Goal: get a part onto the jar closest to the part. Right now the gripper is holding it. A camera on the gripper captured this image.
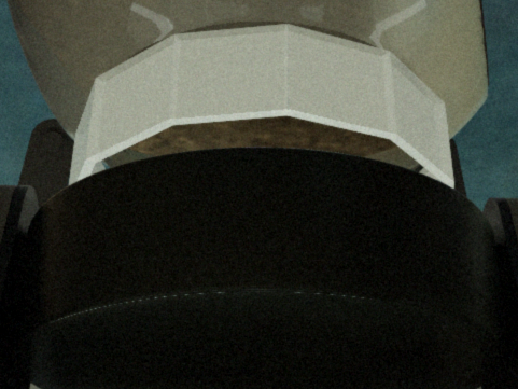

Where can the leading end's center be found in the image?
(264,257)
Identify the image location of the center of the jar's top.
(264,222)
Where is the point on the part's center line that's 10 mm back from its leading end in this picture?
(263,324)
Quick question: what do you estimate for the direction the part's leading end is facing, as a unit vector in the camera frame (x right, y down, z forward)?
[-0.02, -0.89, 0.45]
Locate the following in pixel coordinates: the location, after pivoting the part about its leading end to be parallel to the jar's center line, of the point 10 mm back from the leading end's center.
(264,323)
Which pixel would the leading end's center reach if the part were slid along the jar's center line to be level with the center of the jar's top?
(264,211)
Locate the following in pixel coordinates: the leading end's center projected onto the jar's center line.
(264,268)
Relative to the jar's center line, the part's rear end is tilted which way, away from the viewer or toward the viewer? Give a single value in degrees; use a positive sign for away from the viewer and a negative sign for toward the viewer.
4
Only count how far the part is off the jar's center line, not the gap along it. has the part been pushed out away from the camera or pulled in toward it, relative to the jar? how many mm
pulled in toward the camera, 4 mm
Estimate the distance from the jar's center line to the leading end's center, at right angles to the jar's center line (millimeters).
4 mm
